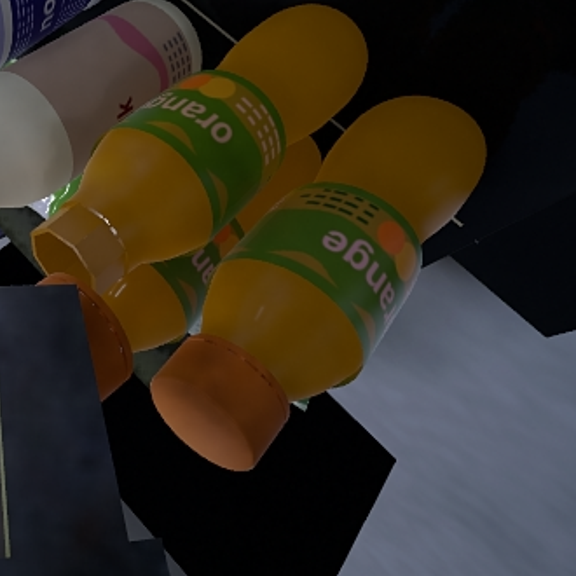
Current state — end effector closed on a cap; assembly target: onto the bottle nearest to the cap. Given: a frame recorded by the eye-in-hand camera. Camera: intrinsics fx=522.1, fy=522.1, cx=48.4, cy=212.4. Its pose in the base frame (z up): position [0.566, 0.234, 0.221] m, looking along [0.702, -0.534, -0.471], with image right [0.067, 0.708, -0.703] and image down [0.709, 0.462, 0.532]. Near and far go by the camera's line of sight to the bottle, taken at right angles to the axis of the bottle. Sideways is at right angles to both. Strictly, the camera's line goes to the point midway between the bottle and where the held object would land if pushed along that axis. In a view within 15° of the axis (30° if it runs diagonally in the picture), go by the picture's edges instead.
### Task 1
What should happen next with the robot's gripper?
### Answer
Tilt the cap's back end 6° down in the image and 4° away from the camera, pivoting on its leading end. Shift the cap 16 mm up in the image and 9 mm away from the camera. Then guide it straight on.

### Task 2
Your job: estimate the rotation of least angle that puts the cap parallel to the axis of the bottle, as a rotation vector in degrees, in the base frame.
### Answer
[-3, 6, 0]

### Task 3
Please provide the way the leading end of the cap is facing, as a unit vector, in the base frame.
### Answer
[0.11, 0.05, -0.99]
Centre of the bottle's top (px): [62, 266]
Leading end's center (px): [86, 327]
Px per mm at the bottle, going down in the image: 3.5
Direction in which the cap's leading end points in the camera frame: [0.74, -0.43, 0.51]
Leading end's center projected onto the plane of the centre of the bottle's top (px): [113, 301]
